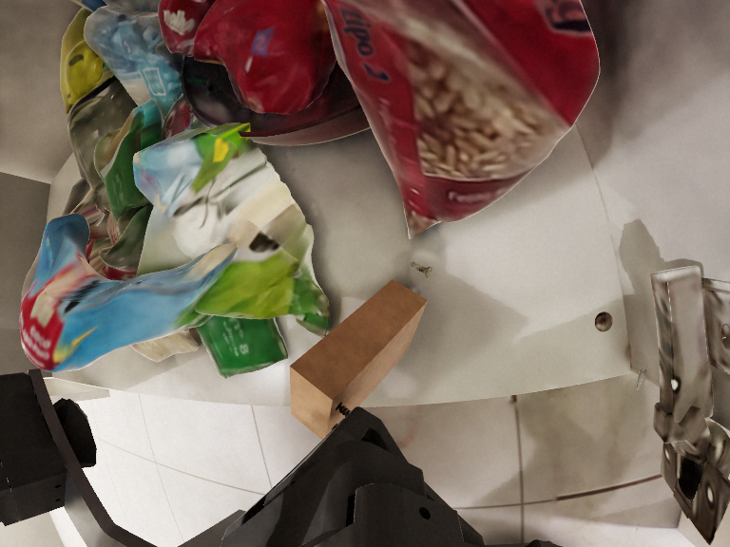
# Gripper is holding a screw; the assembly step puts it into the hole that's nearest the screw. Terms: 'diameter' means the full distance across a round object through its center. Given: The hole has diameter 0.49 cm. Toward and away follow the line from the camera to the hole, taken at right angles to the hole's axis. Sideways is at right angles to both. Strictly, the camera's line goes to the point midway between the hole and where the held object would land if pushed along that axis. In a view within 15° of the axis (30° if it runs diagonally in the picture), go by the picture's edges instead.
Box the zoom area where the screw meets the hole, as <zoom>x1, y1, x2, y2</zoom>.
<zoom>290, 350, 390, 450</zoom>
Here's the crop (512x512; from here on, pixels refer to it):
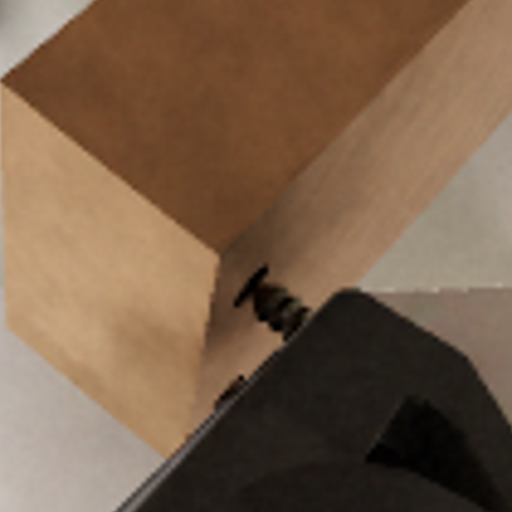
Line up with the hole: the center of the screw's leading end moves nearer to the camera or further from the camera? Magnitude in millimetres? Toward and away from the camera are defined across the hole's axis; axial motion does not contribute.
1.6 mm nearer
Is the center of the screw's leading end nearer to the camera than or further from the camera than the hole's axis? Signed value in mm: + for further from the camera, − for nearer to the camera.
1.6
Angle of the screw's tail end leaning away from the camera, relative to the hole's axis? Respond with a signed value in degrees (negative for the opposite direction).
0
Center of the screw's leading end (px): [255, 290]
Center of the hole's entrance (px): [251, 286]
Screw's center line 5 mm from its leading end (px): [297, 323]
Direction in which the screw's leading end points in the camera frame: [-0.78, -0.50, 0.38]
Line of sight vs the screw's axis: 77°
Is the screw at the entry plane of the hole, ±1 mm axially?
Yes
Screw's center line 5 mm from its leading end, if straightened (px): [298, 322]
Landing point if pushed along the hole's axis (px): [254, 289]
